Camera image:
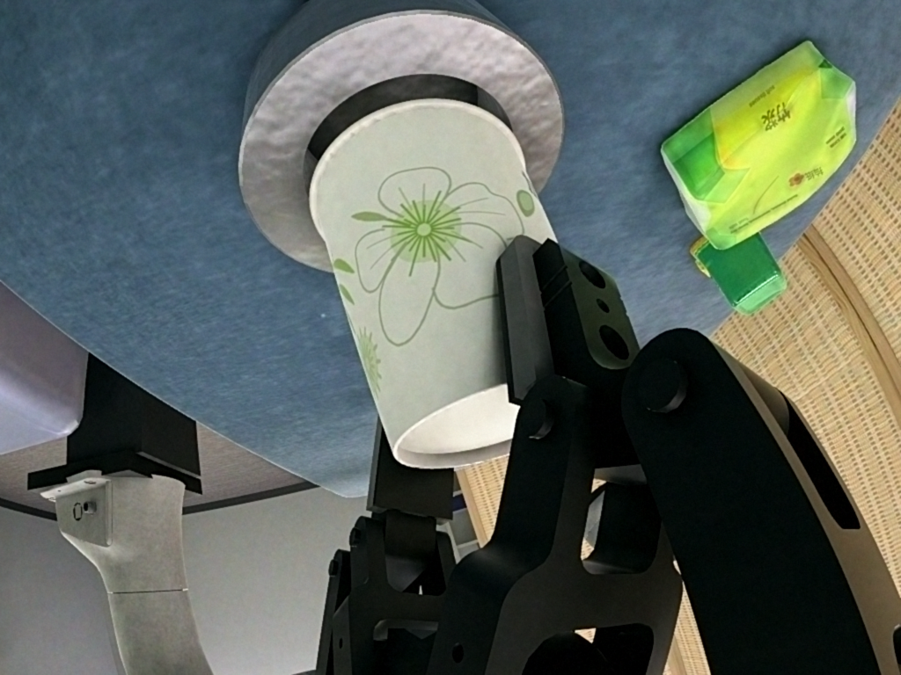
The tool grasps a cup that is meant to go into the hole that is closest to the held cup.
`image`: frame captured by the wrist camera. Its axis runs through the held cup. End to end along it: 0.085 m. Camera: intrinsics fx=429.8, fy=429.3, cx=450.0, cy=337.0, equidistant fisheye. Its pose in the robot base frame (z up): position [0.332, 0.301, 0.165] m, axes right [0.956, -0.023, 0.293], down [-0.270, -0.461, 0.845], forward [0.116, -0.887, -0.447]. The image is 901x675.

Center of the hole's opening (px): [411, 171]
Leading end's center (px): [419, 196]
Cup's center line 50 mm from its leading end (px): [460, 310]
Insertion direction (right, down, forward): [-0.29, -0.85, 0.45]
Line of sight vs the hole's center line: 40.9°
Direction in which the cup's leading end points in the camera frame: [-0.27, -0.82, 0.51]
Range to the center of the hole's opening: 15.4 cm
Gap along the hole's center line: 9.4 mm
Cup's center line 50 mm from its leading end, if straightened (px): [465, 316]
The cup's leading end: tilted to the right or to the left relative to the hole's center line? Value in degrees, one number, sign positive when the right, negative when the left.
0.7
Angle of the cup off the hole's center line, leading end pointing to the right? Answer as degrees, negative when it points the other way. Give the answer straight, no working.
0.7
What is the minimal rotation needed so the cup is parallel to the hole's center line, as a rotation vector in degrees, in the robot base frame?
[4, 1, 0]
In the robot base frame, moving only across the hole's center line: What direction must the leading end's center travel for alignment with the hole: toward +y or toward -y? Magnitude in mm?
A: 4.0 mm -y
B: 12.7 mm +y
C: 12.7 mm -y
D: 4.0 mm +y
D
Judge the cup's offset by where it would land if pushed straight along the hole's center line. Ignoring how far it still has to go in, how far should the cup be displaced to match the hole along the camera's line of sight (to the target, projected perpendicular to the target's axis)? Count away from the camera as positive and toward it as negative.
-4.0 mm
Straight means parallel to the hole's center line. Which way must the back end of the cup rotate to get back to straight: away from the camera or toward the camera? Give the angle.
Away from the camera, 4.0°
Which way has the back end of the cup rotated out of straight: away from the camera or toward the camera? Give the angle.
Toward the camera, 4.0°
